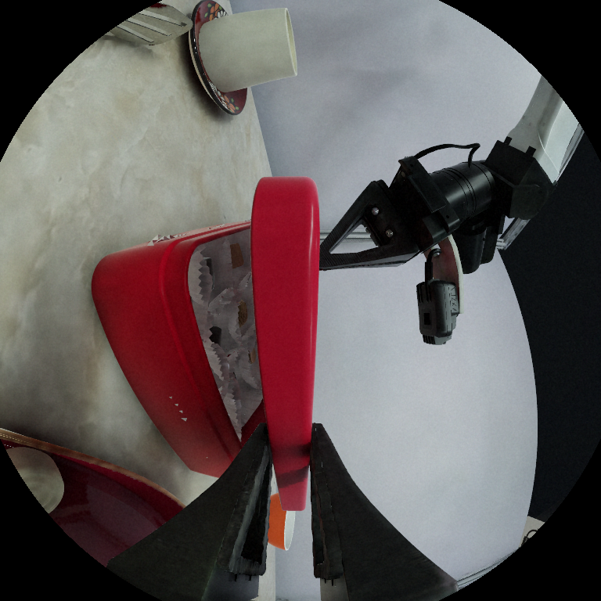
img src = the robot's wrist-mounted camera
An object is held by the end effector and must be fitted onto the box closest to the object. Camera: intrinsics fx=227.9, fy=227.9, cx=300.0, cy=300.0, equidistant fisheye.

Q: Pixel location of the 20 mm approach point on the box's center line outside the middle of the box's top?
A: (292, 338)
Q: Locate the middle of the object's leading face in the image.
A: (284, 338)
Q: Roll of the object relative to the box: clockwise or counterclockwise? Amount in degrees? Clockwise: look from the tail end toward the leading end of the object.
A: 2 degrees clockwise
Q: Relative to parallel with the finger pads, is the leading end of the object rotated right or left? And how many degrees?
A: 90 degrees left
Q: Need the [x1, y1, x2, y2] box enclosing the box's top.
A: [176, 218, 291, 490]
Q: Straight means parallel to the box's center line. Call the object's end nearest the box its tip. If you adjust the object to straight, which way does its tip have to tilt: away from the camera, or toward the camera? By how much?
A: Away from the camera, 7 degrees
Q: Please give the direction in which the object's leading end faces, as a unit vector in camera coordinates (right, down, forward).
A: [-1.00, -0.01, 0.00]
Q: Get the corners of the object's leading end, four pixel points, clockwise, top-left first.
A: (248, 162), (289, 207), (291, 365), (283, 516)
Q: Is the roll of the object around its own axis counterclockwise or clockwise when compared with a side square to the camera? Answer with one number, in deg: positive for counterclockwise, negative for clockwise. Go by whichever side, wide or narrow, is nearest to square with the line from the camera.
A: 30
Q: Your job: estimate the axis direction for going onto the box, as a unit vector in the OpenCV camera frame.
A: [-0.99, 0.02, 0.11]
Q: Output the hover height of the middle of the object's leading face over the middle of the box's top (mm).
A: 17.3
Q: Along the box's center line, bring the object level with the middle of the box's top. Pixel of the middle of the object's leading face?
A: (260, 338)
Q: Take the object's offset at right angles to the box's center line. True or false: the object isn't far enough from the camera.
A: True
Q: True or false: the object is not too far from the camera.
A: True
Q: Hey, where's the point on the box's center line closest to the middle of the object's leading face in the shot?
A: (289, 338)
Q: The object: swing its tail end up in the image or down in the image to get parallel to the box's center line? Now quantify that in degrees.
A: 0 degrees
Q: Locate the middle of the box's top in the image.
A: (268, 338)
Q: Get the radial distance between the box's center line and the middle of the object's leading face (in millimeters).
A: 21.8
